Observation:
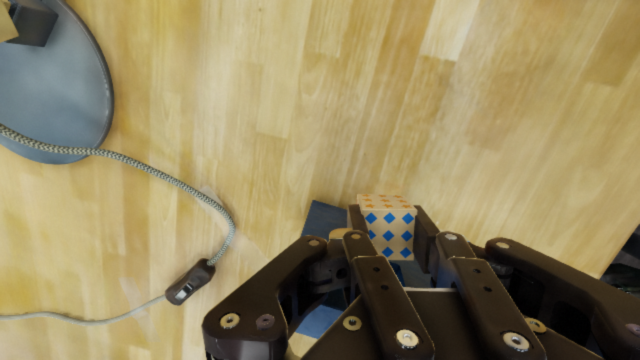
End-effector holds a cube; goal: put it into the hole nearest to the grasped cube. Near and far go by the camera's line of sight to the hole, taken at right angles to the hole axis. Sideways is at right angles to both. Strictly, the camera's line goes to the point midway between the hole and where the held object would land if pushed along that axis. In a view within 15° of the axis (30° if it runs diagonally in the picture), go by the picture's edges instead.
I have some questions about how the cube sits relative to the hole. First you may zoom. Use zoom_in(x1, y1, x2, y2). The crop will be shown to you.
zoom_in(300, 190, 460, 350)
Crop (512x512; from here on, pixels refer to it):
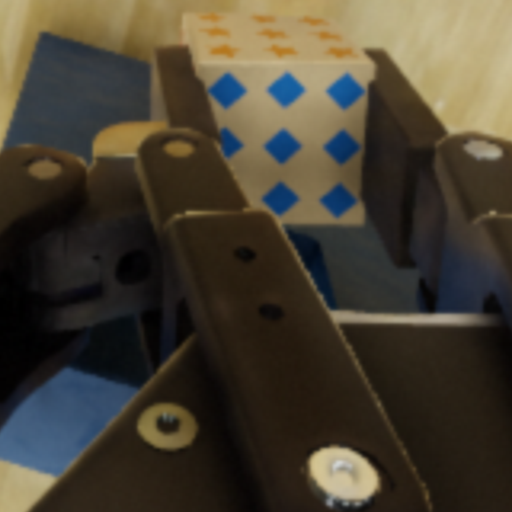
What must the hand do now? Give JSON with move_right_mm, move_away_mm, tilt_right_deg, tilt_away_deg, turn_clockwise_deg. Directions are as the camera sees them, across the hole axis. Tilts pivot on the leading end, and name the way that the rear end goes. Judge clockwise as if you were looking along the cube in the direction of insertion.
{"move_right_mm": 3.8, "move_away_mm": -2.6, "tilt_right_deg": 16, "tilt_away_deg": -3, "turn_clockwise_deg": 4}
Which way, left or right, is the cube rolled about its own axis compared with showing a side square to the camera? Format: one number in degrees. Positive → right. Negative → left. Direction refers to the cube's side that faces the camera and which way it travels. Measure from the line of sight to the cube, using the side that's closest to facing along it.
12.4
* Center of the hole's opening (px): (251, 266)
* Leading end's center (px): (261, 189)
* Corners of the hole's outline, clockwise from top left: (169, 193), (320, 239), (349, 353), (168, 298)
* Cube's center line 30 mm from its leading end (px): (273, 37)
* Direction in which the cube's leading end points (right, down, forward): [-0.03, 0.98, 0.22]
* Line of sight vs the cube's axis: 64.6°
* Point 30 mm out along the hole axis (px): (307, 136)
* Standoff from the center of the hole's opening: 14.6 mm
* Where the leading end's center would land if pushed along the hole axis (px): (235, 250)
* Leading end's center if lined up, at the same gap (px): (277, 205)
